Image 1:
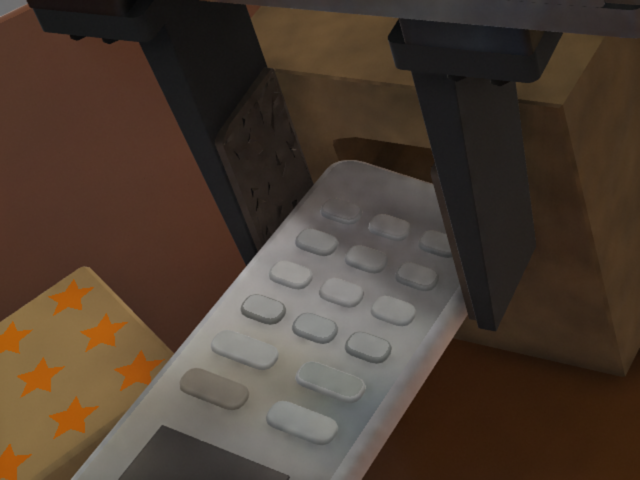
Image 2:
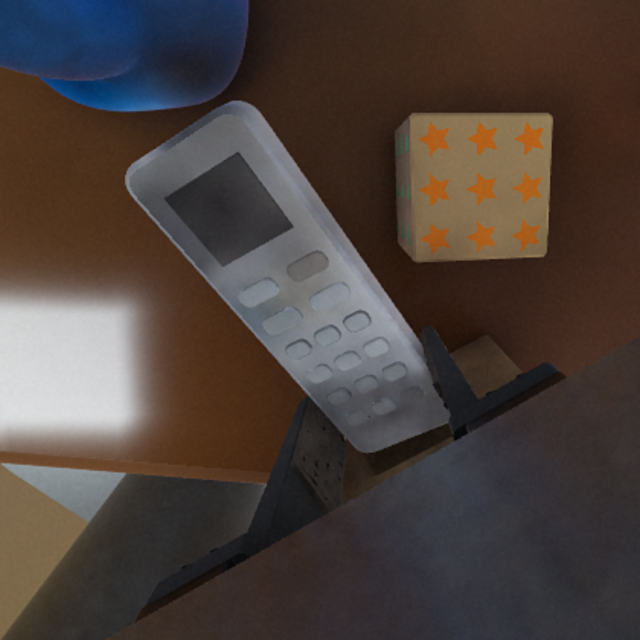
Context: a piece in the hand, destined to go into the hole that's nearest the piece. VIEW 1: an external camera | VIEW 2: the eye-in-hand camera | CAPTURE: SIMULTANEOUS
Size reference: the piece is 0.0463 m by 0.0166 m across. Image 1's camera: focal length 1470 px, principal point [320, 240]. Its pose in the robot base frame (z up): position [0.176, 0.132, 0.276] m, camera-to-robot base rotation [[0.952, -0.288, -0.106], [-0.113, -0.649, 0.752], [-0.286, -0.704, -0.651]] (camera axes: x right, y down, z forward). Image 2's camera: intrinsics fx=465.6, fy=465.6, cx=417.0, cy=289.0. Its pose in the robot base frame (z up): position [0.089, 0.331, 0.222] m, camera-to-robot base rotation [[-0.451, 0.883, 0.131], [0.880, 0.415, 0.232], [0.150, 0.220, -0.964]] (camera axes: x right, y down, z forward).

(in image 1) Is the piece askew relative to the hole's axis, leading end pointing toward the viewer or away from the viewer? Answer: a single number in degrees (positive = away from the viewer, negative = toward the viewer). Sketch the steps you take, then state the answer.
Leading end at [425, 201]
50 mm back along its center line: [332, 327]
If it were straight, that would be at [322, 356]
The difference has a component of 24.6 px toward the viewer
At about 2.27 px/mm, that's 24.6 / 2.27 = 10.8 mm
Its back end leans asin(10.8 / 50) = 12° that way, so its leading end points away from the viewer
Answer: 12

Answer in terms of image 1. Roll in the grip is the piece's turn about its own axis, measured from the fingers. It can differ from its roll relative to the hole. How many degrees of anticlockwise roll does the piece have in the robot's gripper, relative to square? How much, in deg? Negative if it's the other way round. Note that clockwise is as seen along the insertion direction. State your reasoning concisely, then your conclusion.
Across its leading end, its midline runs from [347, 176] to [505, 227]
Square in the fingers, that would run from [348, 190] to [506, 212]
So it's rolled about 12° clockwise
Answer: -12

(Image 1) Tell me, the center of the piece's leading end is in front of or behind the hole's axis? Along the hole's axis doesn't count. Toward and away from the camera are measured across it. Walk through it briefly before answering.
Image 1: leading end at [425, 201], hole at [428, 178]
Image 2: leading end at [411, 426], hole at [416, 439]
Let g be the gap along the axis, d the offset away from image 1's camera, and s the offset to the right in image 1
s ≈ 2.2 mm
In image 1 it looks 4.9 mm out along the axis: 0.8 g + 0.6 d = 4.9
In image 2 it looks 0.9 mm across the axis (right is positive): 0.69 d - 0.72 s = 0.9
Solving: g = 3.4 mm, d = 3.6 mm
Answer: behind

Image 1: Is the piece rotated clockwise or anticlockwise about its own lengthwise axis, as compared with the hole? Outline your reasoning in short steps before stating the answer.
Across its leading end, its midline runs from [347, 176] to [505, 227]
Matched to the hole, that would run from [348, 193] to [505, 209]
So it's rolled about 15° clockwise
Answer: clockwise
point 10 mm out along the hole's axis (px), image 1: [409, 207]
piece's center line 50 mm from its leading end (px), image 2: [344, 341]
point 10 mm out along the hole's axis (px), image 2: [405, 419]
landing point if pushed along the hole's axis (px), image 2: [415, 433]
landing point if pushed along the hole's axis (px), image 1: [431, 191]
